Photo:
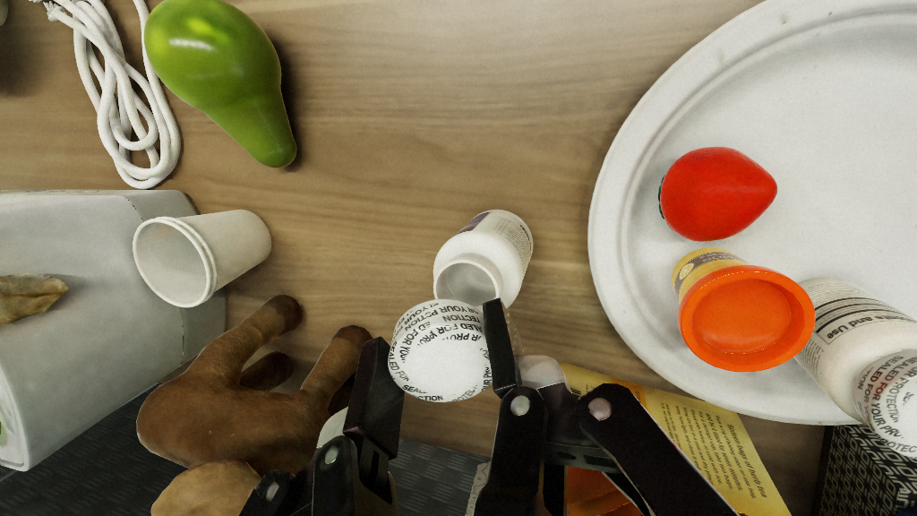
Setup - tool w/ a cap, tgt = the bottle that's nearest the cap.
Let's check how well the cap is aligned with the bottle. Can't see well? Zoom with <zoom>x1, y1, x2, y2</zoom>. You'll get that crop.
<zoom>360, 240, 590, 470</zoom>
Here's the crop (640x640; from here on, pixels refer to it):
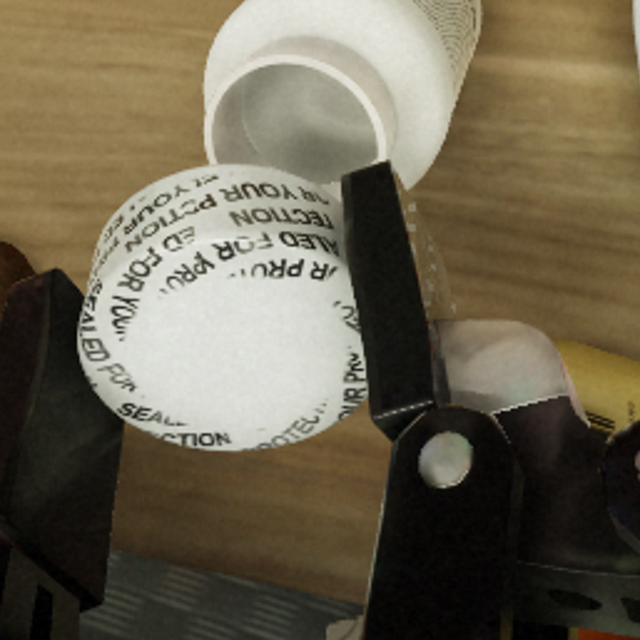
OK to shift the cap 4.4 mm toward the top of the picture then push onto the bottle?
No. Swing the cap's rear end 17° to the left and 14° toward the top of the picture, pivoting on its leading end. Then make that move, and guide it straight on.
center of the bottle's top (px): (293, 144)
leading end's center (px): (231, 264)
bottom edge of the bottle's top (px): (292, 230)
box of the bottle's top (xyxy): [204, 54, 388, 229]
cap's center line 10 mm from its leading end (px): (231, 318)
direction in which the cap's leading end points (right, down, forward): [-0.02, -0.54, 0.84]
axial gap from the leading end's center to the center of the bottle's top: 32.6 mm
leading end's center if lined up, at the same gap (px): (231, 236)
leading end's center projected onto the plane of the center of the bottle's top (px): (293, 168)
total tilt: 22°
